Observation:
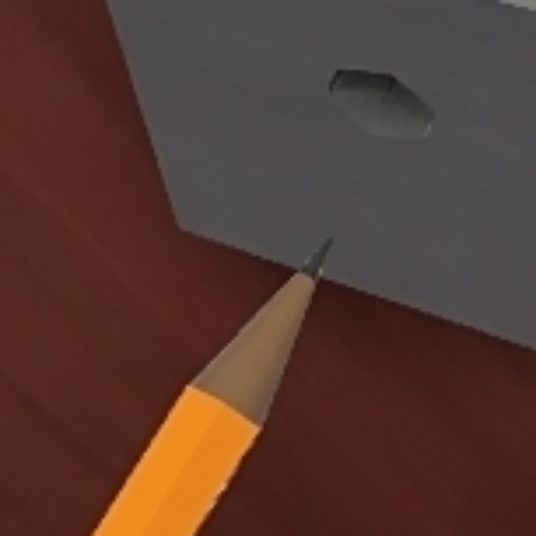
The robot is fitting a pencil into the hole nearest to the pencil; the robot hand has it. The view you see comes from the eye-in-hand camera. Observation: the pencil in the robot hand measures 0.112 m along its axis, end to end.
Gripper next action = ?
Tilt the pencil's back end 4 deg to the right and 12 deg toward the viewer, pivoting on its leading end. Shift the pencil 1.6 mm to the left and 2.1 mm toward the viewer. Then slide it straight in.
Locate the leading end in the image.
x=331, y=237
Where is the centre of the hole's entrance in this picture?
x=379, y=105
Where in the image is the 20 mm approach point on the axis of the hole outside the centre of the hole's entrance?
x=276, y=300
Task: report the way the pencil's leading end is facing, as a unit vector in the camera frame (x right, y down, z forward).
[0.54, -0.84, 0.05]
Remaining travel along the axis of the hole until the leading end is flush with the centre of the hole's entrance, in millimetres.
11.9 mm
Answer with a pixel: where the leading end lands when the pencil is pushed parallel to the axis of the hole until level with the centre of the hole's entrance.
x=390, y=125
